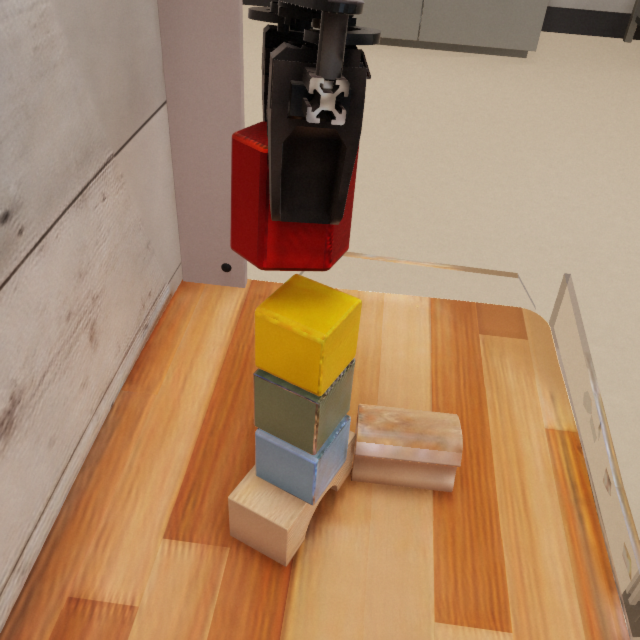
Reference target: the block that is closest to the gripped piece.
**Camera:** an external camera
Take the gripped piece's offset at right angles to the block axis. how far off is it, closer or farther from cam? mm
farther, 8.2 mm

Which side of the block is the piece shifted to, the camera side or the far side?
The far side, 8.2 mm.

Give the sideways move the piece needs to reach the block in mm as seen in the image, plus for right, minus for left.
+7.7 mm

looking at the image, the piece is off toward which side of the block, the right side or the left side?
the left side

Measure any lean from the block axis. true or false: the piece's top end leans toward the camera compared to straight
false

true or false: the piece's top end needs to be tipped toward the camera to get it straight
true
